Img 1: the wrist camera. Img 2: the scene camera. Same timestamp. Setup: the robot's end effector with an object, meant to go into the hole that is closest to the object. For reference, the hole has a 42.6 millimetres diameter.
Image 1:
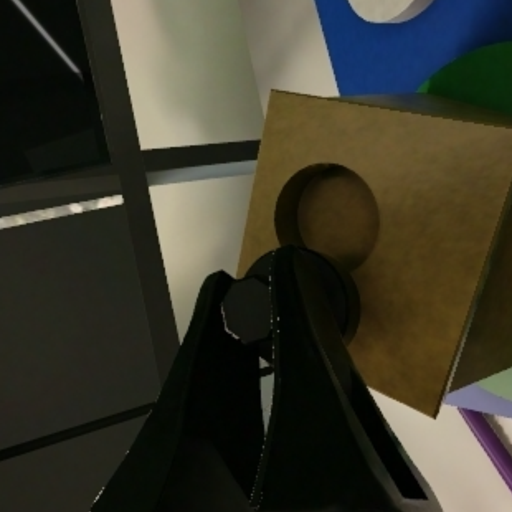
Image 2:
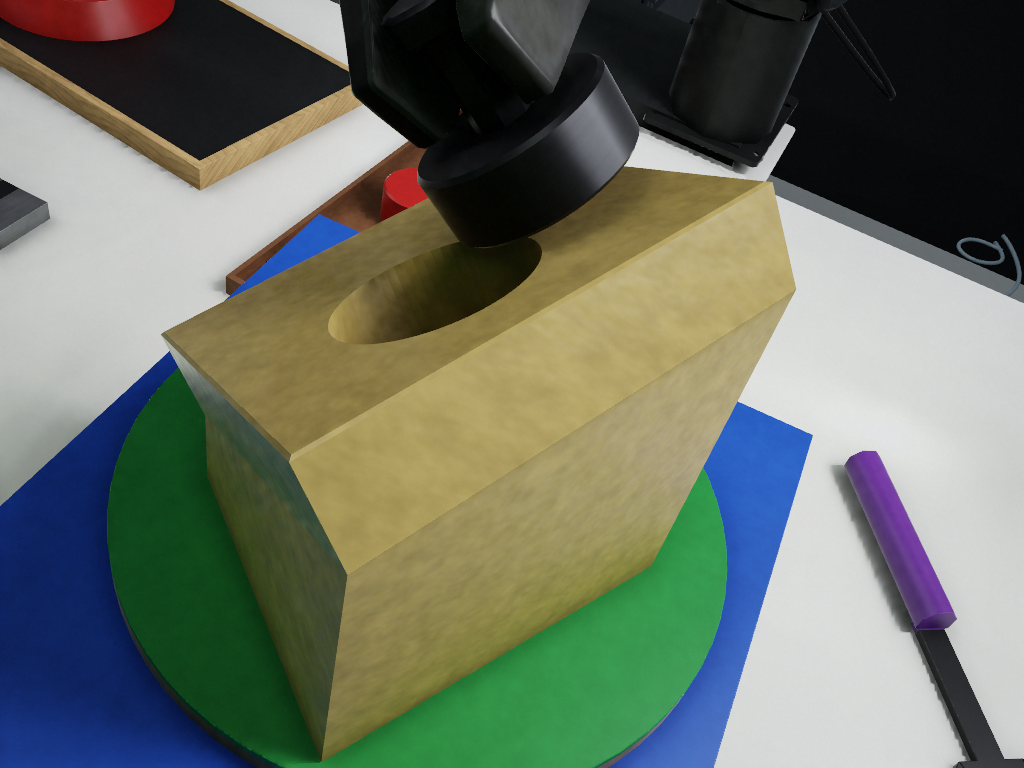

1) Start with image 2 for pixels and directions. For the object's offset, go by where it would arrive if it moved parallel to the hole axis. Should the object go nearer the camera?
Yes
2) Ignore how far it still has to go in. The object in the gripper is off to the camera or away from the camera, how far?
Away from the camera, 16.3 mm.
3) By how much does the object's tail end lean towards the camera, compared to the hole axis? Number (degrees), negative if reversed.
4
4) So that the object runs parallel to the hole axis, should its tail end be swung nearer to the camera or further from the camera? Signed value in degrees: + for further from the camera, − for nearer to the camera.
4
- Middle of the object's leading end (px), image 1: [305, 306]
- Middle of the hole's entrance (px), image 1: [323, 221]
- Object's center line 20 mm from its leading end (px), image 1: [283, 308]
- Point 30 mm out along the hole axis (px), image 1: [282, 227]
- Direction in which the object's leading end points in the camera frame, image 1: [0.43, 0.11, 0.90]
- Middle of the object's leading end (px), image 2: [546, 182]
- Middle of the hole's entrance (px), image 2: [433, 285]
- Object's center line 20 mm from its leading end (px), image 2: [493, 97]
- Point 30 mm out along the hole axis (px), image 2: [373, 134]
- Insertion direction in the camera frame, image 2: [0.32, 0.84, 0.44]
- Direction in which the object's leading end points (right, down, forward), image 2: [0.52, 0.71, 0.48]
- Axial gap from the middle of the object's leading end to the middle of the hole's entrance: 6.4 mm
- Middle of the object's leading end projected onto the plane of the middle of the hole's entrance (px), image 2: [556, 212]
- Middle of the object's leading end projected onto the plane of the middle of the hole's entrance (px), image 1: [313, 302]
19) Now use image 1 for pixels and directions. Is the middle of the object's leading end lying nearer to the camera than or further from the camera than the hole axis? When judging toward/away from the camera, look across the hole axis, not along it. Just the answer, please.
Further
